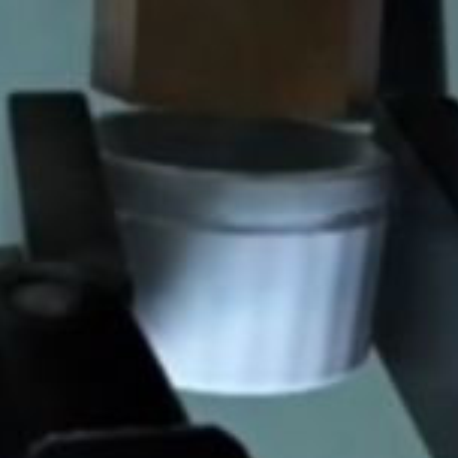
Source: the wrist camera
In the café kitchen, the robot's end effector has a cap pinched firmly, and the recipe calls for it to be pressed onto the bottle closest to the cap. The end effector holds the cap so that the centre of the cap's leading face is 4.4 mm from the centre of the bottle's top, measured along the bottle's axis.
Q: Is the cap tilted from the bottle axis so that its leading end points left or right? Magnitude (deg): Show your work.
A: Leading end at x=225, y=139
10 mm back along its center line: x=218, y=247
If it were straight, that would be at x=219, y=248
The difference has a component of 0.4 px left
At about 11.27 px/mm, that's 0.4 / 11.27 = 0.0 mm
Its rear end leans asin(0.0 / 10) = 0° that way
=> 0°

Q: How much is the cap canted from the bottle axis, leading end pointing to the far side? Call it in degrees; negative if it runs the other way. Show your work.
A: Leading end at x=225, y=139
10 mm back along its center line: x=218, y=247
If it were straight, that would be at x=219, y=248
The difference has a component of 0.7 px to the far side
At about 2.61 px/mm, that's 0.7 / 2.61 = 0.3 mm
Its rear end leans asin(0.3 / 10) = 2° that way, so its leading end points to the near side
=> -2

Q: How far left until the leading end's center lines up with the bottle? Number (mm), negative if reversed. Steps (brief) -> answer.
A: Leading end at x=225, y=139, bottle at x=231, y=93
Gap along the axis ≈ 4.4 mm
Pushed straight on, it lands at x=227, y=91
Its miss has a component of 3.8 px left
Scale that way ≈ 11.48 px/mm
Offset = 3.8 / 11.48 = 0.3 mm
=> -0.3

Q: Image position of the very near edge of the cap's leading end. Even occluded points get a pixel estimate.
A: x=222, y=177

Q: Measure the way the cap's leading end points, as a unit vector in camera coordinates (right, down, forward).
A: [0.02, -0.98, -0.18]
